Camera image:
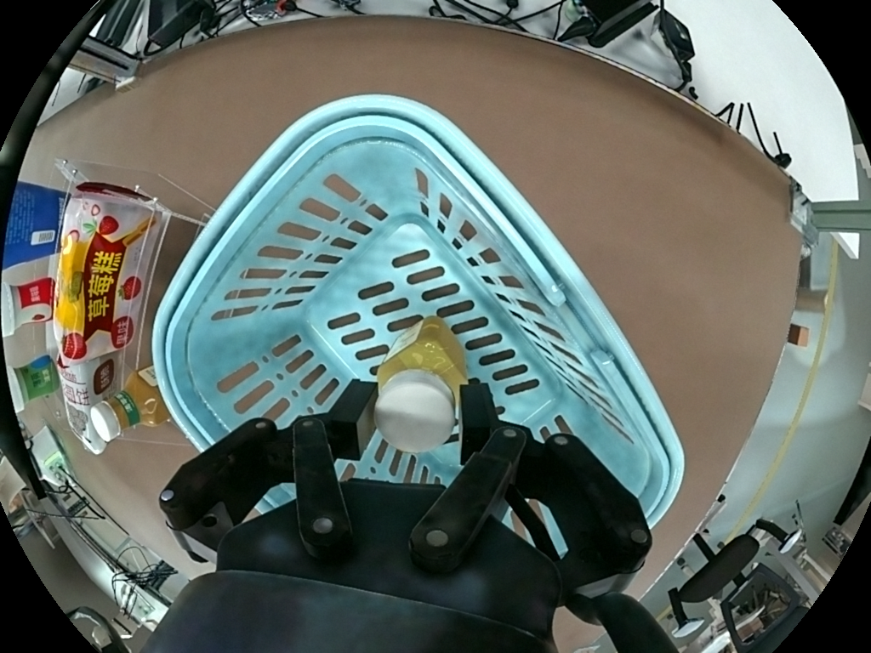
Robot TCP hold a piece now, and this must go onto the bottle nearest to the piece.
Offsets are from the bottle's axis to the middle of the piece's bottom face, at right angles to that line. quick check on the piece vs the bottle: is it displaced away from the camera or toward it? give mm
toward the camera, 18 mm
